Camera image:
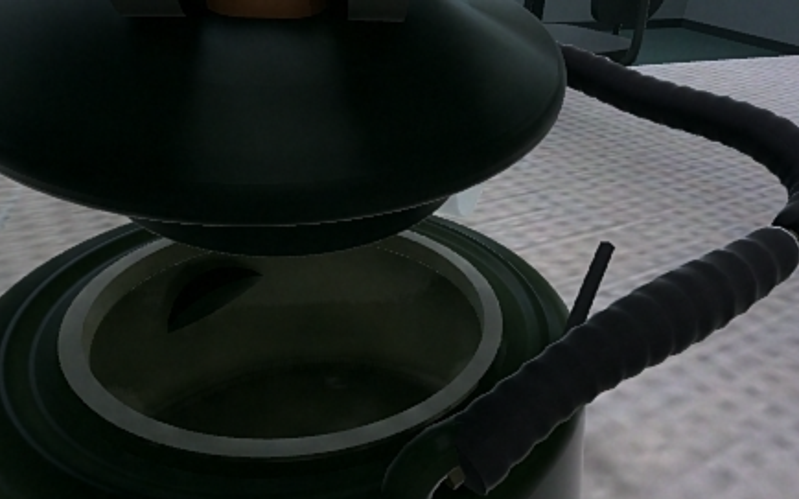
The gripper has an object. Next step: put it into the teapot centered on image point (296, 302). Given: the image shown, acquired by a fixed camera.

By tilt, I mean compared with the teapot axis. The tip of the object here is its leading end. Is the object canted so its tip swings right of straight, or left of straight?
Right
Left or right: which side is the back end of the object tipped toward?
Left
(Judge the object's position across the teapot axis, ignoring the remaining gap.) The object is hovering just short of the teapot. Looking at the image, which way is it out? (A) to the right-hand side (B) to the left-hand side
A
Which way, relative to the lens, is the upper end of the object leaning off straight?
Toward the lens
